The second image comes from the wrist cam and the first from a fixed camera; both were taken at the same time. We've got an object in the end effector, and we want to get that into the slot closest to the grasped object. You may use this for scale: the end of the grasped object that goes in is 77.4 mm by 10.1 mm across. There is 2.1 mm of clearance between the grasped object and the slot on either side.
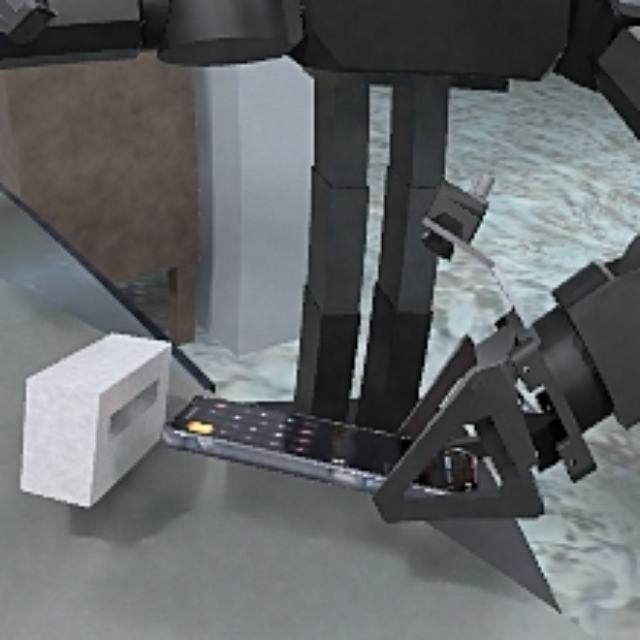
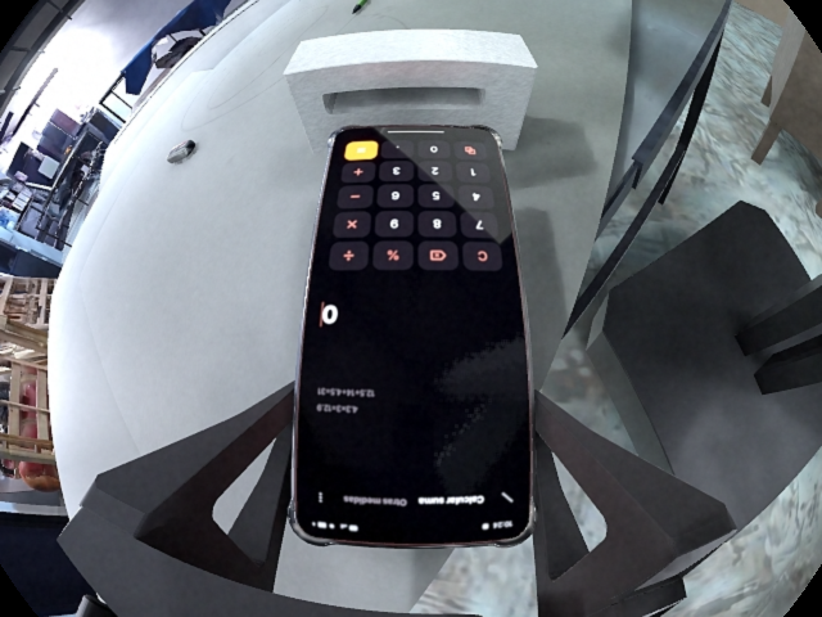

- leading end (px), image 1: [177, 416]
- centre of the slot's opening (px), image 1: [135, 408]
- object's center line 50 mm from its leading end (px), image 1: [267, 436]
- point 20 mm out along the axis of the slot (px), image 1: [170, 415]
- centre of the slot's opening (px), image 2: [403, 98]
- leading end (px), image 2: [415, 128]
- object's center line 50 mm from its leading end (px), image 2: [414, 214]
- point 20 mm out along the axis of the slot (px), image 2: [402, 122]
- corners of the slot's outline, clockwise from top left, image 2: [321, 94], [486, 88], [483, 110], [327, 115]
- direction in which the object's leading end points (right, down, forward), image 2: [0.01, -0.95, 0.33]
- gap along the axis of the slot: 22.7 mm
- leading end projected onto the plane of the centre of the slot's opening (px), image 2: [414, 101]
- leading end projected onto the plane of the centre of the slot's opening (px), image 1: [138, 408]
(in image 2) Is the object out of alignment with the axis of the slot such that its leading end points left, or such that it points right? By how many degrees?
0°
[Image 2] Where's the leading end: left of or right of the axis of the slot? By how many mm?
right, 5.6 mm
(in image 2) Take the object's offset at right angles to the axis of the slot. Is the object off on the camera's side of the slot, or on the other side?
the other side
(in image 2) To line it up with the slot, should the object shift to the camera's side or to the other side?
the camera's side
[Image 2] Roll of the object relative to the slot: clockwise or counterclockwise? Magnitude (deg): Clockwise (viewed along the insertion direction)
clockwise, 1°
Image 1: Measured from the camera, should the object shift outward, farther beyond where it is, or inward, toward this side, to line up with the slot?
Inward
